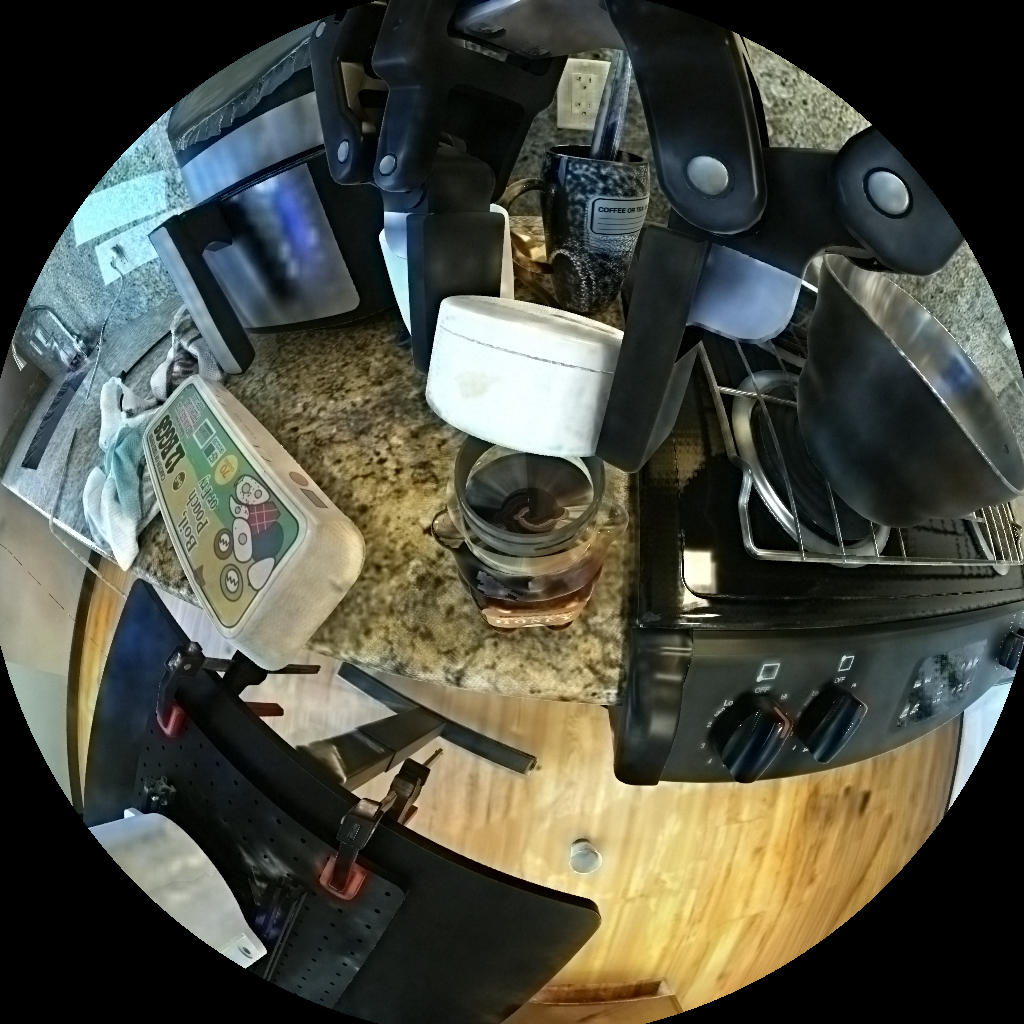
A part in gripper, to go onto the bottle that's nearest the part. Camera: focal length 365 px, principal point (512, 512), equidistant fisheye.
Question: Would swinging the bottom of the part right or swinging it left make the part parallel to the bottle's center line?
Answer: right

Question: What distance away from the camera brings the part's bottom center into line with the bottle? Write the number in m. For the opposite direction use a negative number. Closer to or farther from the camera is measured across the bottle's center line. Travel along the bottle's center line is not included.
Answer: -0.0080

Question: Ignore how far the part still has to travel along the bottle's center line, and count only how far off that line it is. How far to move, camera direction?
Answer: 8.0 mm toward the camera.

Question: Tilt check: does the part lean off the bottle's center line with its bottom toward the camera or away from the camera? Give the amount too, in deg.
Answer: 28.0° toward

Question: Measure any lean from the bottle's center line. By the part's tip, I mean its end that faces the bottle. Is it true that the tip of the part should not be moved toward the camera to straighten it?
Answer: Yes
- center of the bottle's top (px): (529, 466)
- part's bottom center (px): (526, 405)
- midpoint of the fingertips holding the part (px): (530, 401)
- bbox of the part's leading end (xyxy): [426, 371, 622, 458]
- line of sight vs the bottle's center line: 31.0°
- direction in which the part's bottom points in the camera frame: [-0.20, 0.77, 0.61]
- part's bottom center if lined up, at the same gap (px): (528, 436)
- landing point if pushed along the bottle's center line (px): (527, 436)
